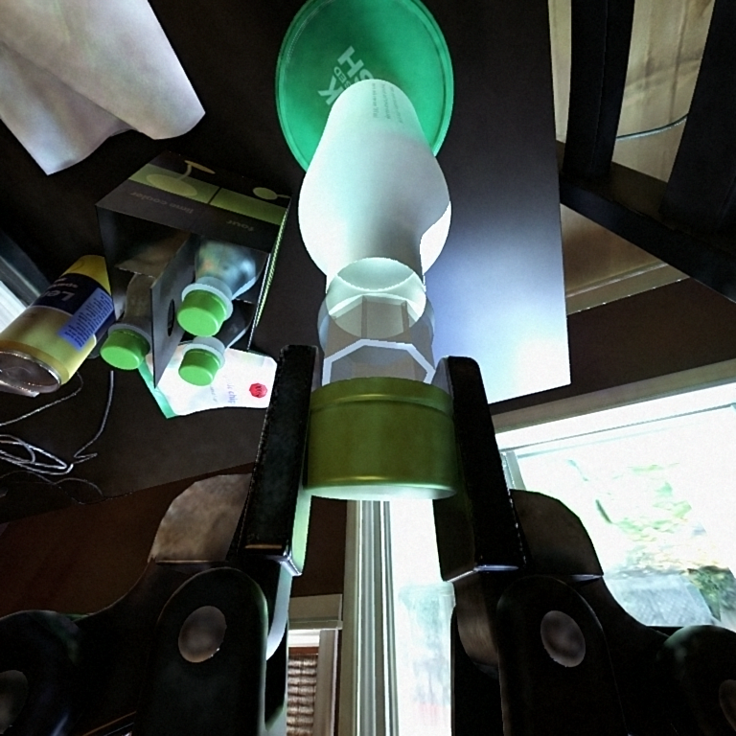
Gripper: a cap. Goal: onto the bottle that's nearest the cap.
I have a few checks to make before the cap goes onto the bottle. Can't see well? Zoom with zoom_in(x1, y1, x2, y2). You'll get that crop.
zoom_in(270, 310, 510, 550)
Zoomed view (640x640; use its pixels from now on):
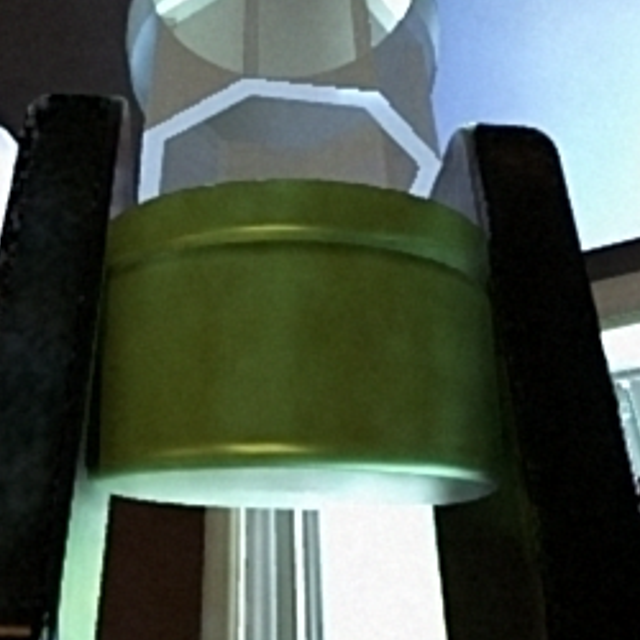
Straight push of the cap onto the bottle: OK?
No. Tilt the cap's rear end 16° toward the camera, pivoting on its leading end. Move the cap 3 mm toward the camera. Then push it straight on.
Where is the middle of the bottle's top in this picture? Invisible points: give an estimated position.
[285, 188]
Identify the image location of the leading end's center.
[290, 255]
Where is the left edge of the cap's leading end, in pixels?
[100, 254]
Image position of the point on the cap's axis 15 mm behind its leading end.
[289, 475]
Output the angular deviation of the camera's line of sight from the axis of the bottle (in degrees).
50°
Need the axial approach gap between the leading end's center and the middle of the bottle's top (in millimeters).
4 mm
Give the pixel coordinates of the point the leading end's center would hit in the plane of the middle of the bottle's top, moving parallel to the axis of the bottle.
[290, 212]
